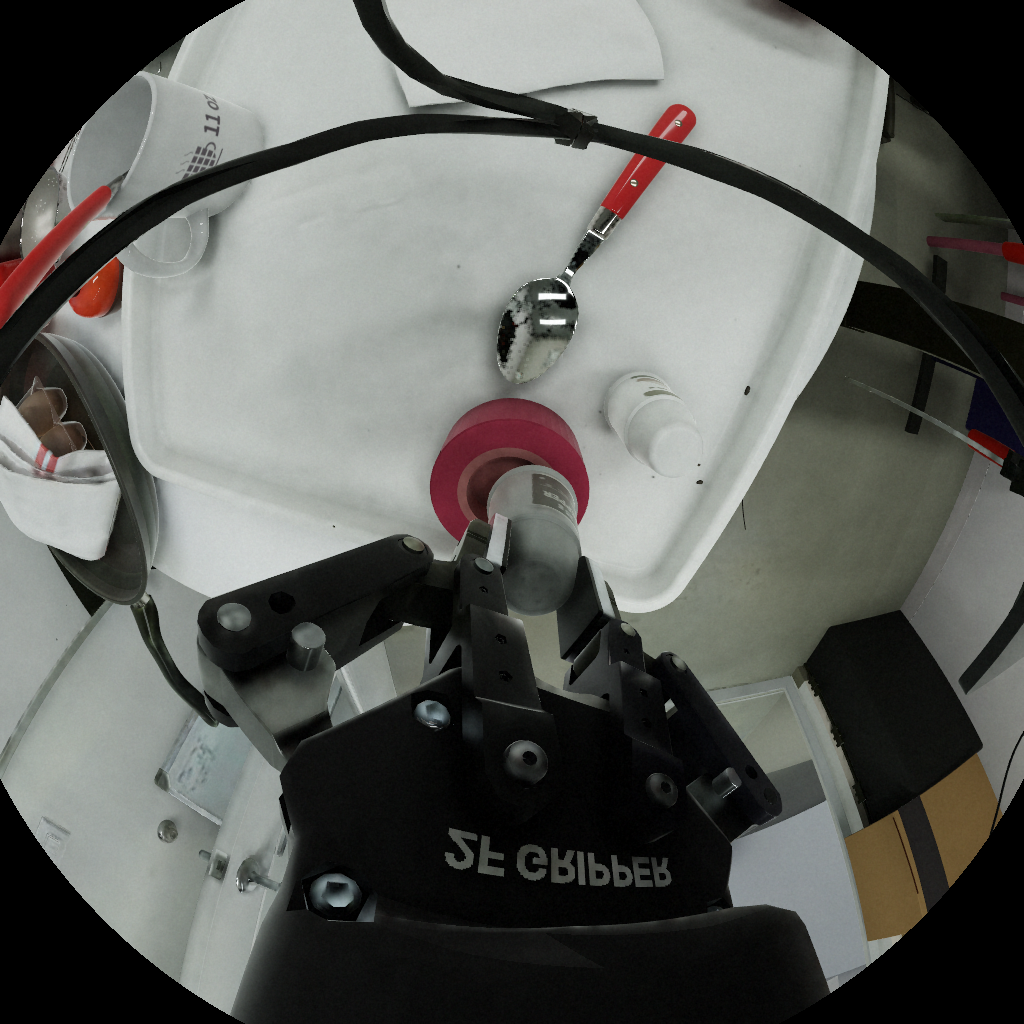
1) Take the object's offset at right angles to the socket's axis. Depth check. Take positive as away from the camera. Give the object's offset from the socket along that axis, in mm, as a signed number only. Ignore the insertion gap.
-2.9
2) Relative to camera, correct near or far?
Far
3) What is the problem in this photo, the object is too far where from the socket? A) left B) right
B
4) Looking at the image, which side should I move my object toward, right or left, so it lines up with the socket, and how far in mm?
Left, 12.2 mm
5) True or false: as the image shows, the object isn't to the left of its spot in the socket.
True
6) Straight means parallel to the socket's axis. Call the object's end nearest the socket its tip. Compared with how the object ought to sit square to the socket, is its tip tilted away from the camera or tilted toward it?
Away from the camera
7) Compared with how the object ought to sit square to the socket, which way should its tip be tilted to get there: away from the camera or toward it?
Toward it
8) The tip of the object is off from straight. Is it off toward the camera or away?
away
